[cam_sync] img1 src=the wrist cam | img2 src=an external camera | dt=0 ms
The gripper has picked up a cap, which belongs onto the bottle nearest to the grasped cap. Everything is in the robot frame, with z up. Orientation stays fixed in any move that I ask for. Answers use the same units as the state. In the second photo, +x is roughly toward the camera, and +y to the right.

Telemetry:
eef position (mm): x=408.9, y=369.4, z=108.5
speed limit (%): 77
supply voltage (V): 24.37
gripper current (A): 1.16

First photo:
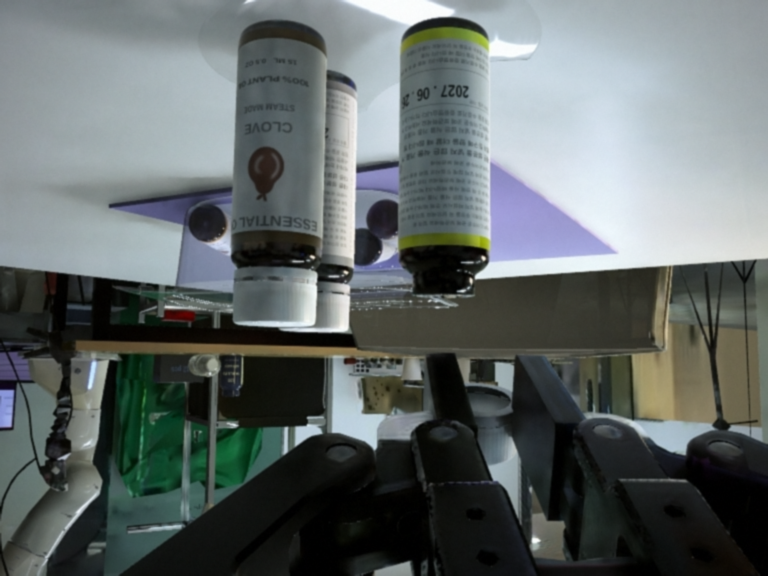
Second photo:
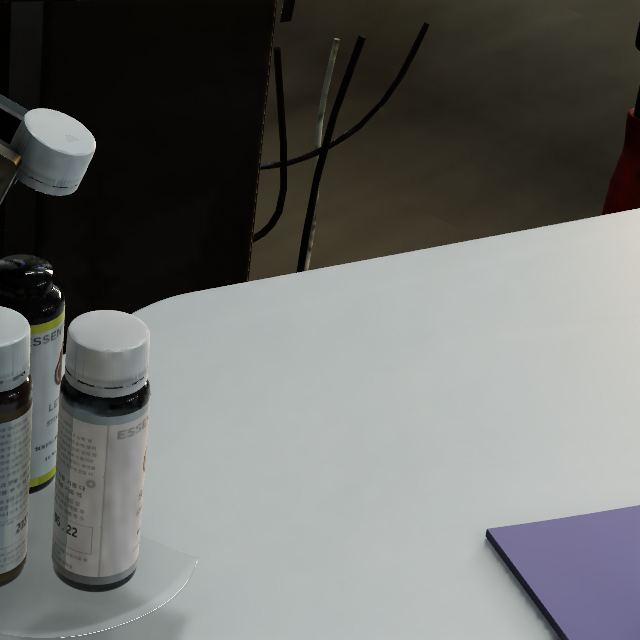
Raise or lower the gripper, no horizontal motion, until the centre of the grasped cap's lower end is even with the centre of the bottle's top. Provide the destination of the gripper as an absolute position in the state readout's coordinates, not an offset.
x=408.9, y=369.4, z=82.4

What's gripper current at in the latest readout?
1.16 A
